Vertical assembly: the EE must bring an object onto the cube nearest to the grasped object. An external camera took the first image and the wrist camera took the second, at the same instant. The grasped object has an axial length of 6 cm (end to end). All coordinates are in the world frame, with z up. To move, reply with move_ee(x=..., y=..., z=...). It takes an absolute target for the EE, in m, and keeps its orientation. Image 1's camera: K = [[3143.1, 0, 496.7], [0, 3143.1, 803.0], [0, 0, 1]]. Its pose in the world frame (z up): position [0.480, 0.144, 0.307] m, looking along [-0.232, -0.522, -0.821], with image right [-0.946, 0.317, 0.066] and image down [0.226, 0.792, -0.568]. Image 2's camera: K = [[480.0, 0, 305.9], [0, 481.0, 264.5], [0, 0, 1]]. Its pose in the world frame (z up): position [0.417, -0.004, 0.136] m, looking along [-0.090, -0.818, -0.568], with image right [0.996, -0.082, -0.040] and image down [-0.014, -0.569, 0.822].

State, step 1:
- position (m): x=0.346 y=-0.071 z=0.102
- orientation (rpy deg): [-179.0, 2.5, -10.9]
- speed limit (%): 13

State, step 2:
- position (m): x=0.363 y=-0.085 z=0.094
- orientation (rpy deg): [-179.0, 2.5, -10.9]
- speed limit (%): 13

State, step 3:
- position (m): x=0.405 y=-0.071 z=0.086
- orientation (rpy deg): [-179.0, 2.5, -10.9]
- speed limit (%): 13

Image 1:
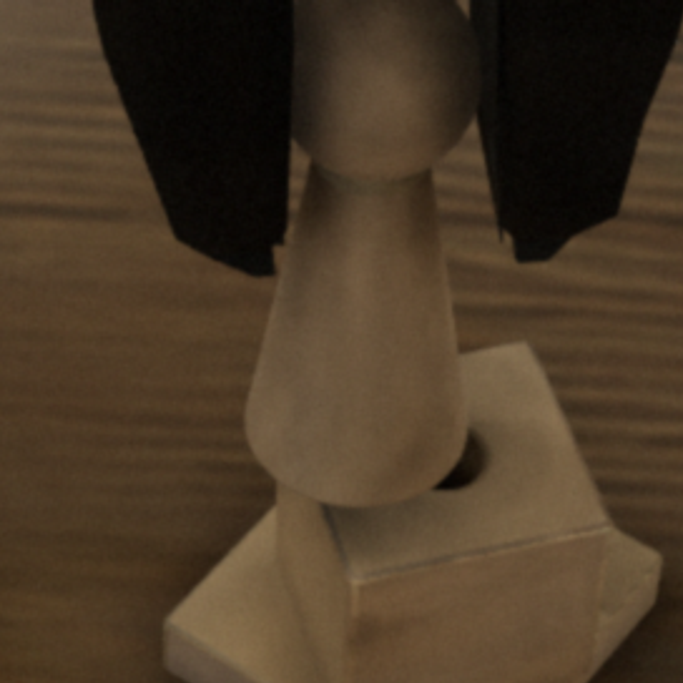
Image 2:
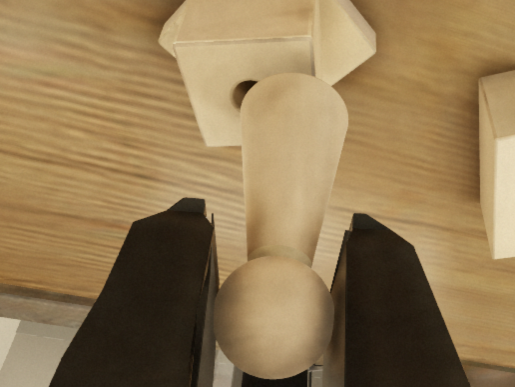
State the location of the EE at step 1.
x=0.346 y=-0.071 z=0.102
